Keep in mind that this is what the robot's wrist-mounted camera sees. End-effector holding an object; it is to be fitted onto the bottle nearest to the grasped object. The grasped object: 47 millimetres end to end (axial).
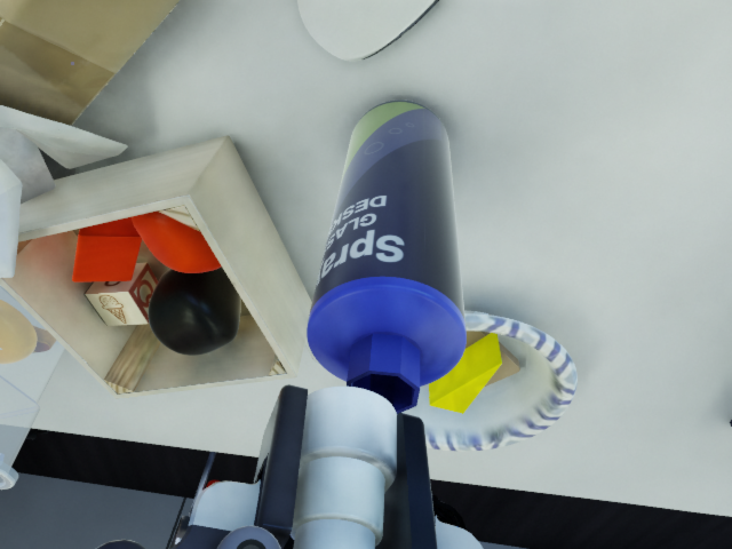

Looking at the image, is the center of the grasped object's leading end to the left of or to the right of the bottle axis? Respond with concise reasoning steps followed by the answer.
Leading end at (346, 416), bottle at (382, 394)
Gap along the axis ≈ 9.6 mm
Pushed straight on, it lands at (350, 386)
Its miss has a component of 32.8 px left
Scale that way ≈ 3.49 px/mm
Offset = 32.8 / 3.49 = 9.4 mm
Answer: Left
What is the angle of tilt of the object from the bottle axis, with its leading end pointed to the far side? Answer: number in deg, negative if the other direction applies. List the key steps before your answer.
If it were straight, the object would be seen about 57° from end-on
It's seen about 57° from end-on
Its back end leans 57 - 57 = 0°
Answer: 0
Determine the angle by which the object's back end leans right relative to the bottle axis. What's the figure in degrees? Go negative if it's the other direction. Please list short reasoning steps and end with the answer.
Leading end at (346, 416)
30 mm back along its center line: (336, 532)
If it were straight, that would be at (331, 532)
The difference has a component of 5.2 px right
At about 4.45 px/mm, that's 5.2 / 4.45 = 1.2 mm
Its back end leans asin(1.2 / 30) = 2° that way, so its leading end points left
Answer: 2
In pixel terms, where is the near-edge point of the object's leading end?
(348, 385)
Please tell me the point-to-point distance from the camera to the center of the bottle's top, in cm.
14.5 cm
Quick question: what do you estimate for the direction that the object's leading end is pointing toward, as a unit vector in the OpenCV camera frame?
[0.04, -0.65, 0.76]
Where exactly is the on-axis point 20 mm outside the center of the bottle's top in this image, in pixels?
(378, 459)
